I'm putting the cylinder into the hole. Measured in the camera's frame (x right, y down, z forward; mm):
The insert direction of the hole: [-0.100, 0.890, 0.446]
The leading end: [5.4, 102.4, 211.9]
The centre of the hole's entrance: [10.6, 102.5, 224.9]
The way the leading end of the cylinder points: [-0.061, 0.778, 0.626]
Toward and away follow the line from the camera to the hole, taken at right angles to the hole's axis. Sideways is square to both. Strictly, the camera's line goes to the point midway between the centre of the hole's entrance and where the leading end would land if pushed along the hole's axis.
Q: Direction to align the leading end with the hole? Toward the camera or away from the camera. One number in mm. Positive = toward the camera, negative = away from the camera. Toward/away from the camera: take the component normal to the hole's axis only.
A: -12.5
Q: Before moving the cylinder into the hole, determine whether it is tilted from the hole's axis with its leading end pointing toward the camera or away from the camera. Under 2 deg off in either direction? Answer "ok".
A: Away
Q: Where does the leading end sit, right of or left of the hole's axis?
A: Left
